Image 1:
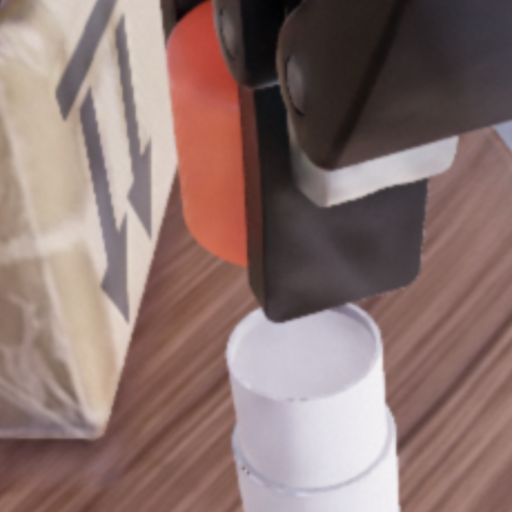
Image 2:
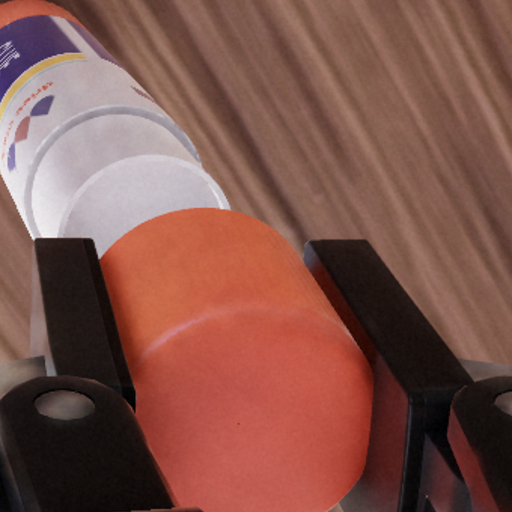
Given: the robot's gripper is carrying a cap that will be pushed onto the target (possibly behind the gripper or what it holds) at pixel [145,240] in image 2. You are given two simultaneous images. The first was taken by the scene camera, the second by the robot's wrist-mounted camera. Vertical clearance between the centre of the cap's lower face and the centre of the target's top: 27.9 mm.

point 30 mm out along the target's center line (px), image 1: [285, 183]
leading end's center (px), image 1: [281, 203]
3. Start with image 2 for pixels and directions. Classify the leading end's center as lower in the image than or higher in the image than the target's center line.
higher
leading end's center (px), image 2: [195, 317]
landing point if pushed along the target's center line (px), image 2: [137, 232]
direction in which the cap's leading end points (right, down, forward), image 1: [0.05, 0.62, 0.78]
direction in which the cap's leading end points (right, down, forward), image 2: [-0.01, -0.32, 0.95]
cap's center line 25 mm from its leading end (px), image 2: [246, 426]
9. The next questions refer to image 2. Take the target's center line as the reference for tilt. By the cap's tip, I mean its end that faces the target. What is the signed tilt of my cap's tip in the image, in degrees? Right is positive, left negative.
4°
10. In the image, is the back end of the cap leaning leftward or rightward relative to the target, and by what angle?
Leftward, 4°
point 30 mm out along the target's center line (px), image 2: [210, 334]
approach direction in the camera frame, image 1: [0.10, 0.66, 0.74]
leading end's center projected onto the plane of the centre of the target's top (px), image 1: [299, 353]
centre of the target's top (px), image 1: [303, 346]
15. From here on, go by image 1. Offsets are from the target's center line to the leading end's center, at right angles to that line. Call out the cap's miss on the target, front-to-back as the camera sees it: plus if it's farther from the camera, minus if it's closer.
-1 mm
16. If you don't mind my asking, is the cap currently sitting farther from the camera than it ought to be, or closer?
closer
